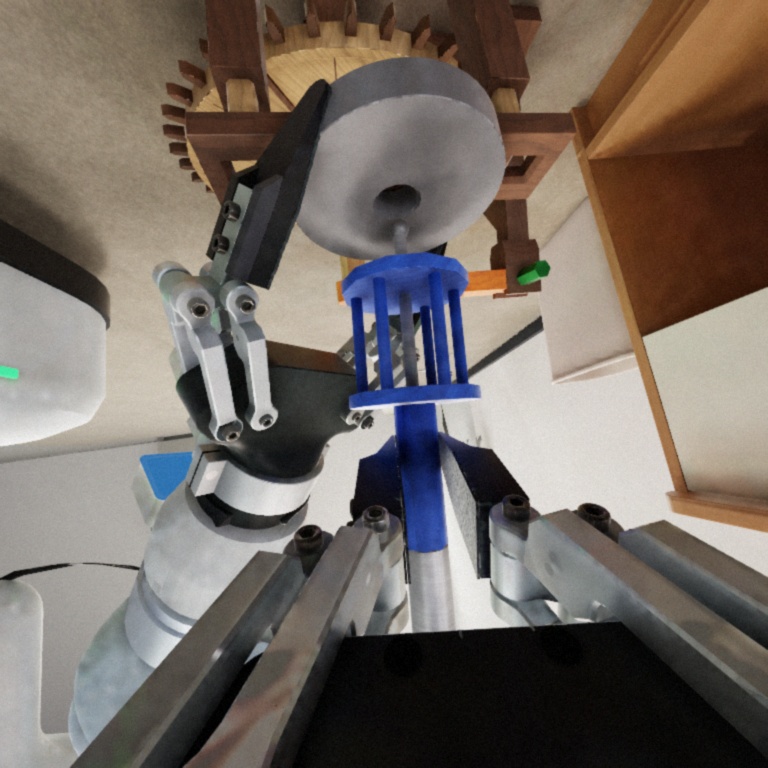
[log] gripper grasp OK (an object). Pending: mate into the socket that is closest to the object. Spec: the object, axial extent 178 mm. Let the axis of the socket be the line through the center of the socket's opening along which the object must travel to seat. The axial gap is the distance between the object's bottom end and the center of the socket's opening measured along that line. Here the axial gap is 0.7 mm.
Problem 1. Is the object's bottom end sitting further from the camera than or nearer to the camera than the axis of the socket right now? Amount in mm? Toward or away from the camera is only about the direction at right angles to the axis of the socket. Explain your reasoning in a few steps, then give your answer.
Leading end at [398, 220], socket at [397, 203]
Gap along the axis ≈ 0.7 mm
Pushed straight in, it lands at [397, 218]
Its miss has a component of 15.6 px further from the camera
Scale that way ≈ 1.69 px/mm
Offset = 15.6 / 1.69 = 9.2 mm
So: 9.2 mm further
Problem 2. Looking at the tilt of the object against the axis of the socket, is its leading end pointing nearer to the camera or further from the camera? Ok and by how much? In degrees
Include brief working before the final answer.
If it were straight, the object would be seen about 54° from end-on
It's seen about 58° from end-on
Its back end leans 58 - 54 = 4° further from the camera, so its leading end points nearer to the camera
So: 4 degrees nearer
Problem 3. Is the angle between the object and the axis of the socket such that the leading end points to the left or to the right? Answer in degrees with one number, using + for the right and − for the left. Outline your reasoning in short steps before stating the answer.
Leading end at [398, 220]
50 mm back along its center line: [408, 339]
If it were straight, that would be at [417, 335]
The difference has a component of 9.7 px to the left
At about 2.58 px/mm, that's 9.7 / 2.58 = 3.8 mm
Its back end leans asin(3.8 / 50) = 4° that way, so its leading end points to the right
So: 4
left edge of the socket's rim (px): [374, 208]
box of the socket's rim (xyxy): [374, 185, 419, 218]
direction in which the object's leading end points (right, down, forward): [-0.08, -0.99, 0.11]
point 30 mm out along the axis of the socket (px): [409, 274]
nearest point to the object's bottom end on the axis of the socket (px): [397, 204]
